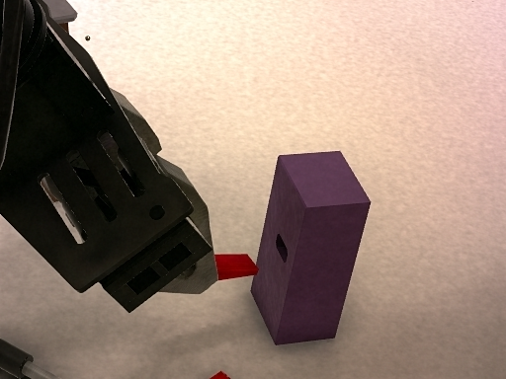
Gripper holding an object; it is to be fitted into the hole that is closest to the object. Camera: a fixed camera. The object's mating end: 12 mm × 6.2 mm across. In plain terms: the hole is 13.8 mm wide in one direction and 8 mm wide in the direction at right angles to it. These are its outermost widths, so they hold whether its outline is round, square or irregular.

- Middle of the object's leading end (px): x=253, y=264
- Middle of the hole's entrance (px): x=281, y=248
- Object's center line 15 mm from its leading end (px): x=224, y=266
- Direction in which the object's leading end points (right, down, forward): [0.82, -0.03, 0.58]
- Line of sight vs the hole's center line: 69 degrees
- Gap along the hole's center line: 12.4 mm
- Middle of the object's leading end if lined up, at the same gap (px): x=255, y=250
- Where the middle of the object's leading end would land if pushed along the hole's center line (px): x=279, y=261
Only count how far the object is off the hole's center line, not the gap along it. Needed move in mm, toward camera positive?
4.4 mm
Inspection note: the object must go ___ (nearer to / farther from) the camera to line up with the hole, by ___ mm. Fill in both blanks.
Nearer to, 4.4 mm
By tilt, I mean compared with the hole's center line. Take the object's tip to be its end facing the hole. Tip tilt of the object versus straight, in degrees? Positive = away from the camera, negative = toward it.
+16°
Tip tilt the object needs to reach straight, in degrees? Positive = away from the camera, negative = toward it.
-16°
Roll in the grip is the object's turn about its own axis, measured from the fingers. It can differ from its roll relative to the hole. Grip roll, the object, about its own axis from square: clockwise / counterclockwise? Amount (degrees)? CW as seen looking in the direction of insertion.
0 degrees
